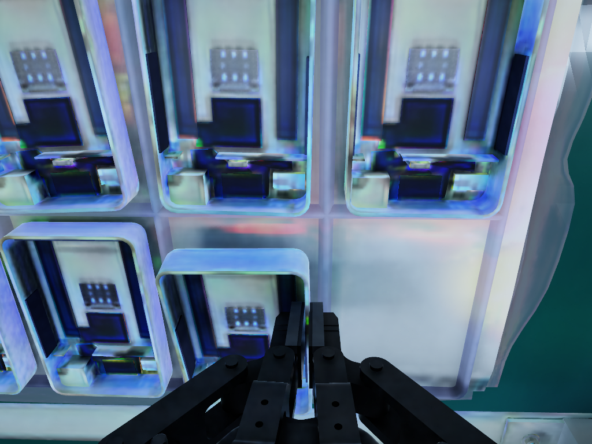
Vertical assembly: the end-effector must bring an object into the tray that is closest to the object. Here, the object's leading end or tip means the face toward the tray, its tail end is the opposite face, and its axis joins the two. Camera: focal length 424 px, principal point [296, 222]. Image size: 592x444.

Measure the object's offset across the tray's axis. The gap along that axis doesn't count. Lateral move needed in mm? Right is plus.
-1.1 mm
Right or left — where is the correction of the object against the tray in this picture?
Left
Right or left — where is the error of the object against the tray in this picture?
Right
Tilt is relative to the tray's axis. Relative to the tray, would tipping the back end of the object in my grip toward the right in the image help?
No
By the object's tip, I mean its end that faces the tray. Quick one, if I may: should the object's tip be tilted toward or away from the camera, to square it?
Away
